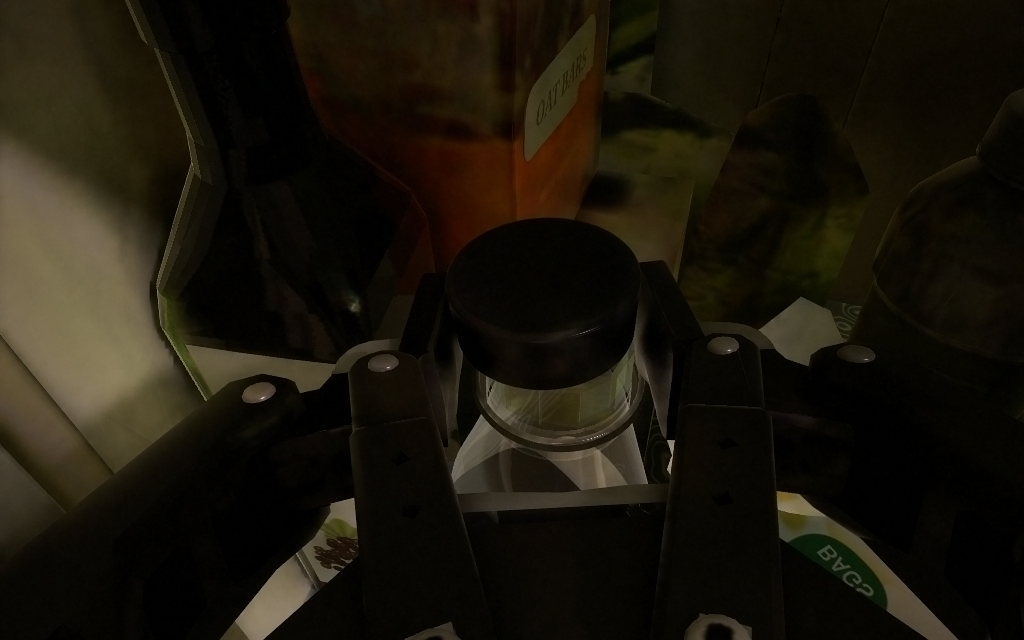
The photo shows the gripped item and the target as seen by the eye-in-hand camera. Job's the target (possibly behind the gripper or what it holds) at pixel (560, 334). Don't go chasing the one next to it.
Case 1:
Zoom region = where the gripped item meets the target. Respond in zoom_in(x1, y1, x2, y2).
zoom_in(370, 150, 730, 510)
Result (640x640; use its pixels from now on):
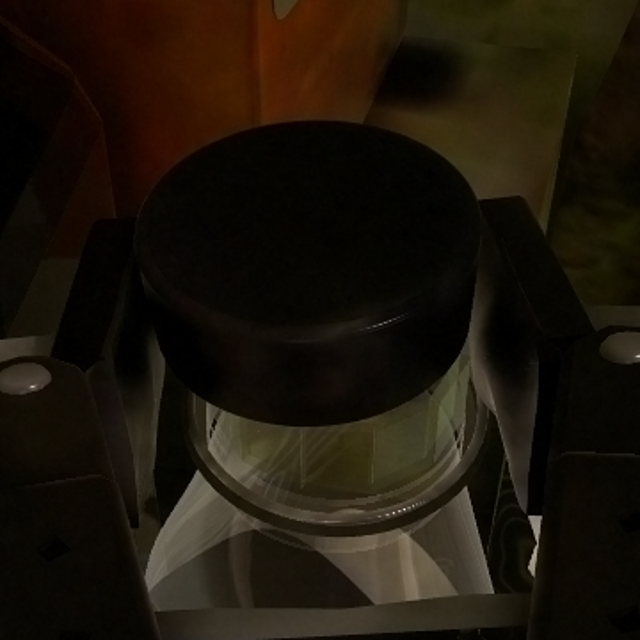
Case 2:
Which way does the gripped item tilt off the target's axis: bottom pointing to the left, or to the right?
right
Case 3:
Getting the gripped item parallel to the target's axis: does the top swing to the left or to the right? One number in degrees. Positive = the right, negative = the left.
4
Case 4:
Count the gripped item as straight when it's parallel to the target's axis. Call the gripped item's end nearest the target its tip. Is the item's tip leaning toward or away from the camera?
It's leaning toward the camera.
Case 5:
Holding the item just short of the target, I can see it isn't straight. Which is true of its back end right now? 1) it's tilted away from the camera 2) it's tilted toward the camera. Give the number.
1
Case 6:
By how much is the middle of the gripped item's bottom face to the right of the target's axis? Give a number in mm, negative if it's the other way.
-3.3
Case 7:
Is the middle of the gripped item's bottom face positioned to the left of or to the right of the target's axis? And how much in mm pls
left, 3.3 mm
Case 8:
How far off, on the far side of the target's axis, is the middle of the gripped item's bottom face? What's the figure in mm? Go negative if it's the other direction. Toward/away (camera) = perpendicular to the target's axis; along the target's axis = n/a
-0.8
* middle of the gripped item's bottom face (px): [311, 312]
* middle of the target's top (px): [338, 328]
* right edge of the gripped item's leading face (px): [470, 309]
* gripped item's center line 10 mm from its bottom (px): [307, 249]
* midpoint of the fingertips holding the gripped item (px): [309, 272]
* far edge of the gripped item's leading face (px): [316, 215]
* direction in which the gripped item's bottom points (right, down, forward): [0.09, 0.74, 0.67]
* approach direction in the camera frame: [0.02, 0.71, 0.71]
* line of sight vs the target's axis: 44°
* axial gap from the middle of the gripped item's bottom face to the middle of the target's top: 3.5 mm
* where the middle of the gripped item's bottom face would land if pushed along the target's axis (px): [311, 332]
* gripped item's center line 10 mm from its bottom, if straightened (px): [312, 252]
